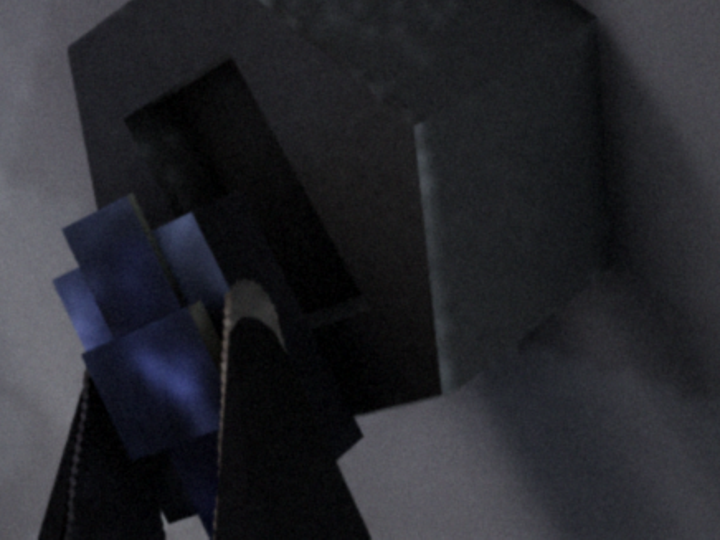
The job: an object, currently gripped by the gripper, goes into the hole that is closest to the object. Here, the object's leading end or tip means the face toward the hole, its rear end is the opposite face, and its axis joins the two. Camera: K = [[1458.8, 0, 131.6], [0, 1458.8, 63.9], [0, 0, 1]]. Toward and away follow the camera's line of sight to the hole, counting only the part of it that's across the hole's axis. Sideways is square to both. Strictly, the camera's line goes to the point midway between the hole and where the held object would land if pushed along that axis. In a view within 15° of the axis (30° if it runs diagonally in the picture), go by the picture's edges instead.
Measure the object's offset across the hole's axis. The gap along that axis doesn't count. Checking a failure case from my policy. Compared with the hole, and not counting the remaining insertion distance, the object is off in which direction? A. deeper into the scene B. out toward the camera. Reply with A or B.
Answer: A
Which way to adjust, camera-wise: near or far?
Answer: Near.
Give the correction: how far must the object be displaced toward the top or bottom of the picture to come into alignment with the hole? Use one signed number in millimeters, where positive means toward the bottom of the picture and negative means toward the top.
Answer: -10 mm
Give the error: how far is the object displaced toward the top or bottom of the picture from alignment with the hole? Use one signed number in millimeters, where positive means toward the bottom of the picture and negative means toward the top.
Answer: +10 mm
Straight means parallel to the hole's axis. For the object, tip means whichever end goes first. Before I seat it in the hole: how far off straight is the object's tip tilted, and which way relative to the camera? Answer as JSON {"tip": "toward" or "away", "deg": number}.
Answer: {"tip": "away", "deg": 18}
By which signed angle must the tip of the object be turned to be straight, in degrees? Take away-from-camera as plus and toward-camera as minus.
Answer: -18°
